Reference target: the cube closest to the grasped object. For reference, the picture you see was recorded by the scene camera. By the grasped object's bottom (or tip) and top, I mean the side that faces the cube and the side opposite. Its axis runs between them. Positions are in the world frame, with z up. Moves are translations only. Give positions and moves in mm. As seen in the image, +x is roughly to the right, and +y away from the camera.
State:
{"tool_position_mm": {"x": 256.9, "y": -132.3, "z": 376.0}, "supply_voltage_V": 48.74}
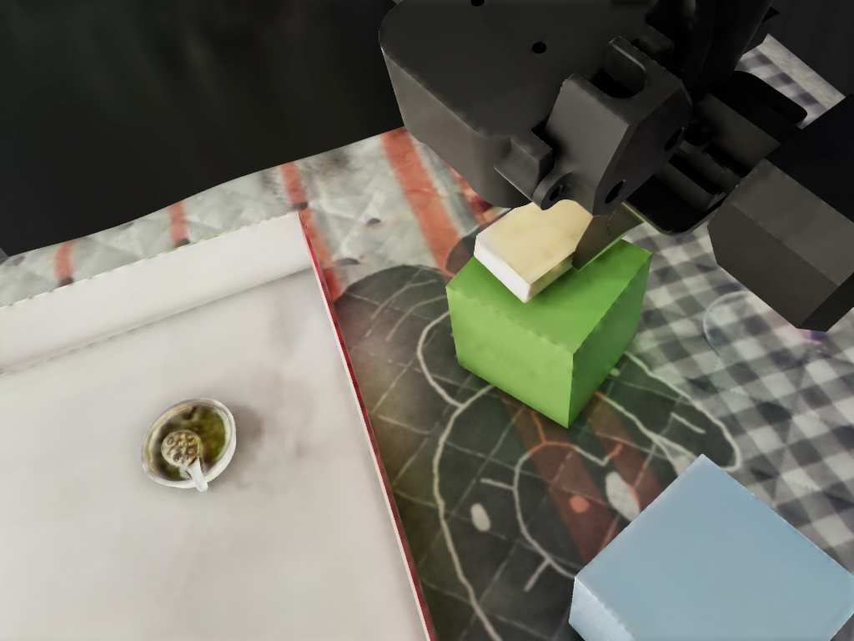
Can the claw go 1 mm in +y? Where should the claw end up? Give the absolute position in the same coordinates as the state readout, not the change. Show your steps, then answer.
Now at {"x": 256.9, "y": -132.3, "z": 376.0}
Move by {"x": 0.0, "y": 1.0, "z": 0.0}
x: 256.9 + 0.0 = 256.9
y: -132.3 + 1.0 = -131.3
z: 376.0 + 0.0 = 376.0
Answer: {"x": 256.9, "y": -131.3, "z": 376.0}

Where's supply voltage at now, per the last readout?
48.74 V

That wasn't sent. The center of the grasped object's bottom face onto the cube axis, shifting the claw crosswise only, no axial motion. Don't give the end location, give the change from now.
{"x": -2.6, "y": -10.3, "z": 0.0}
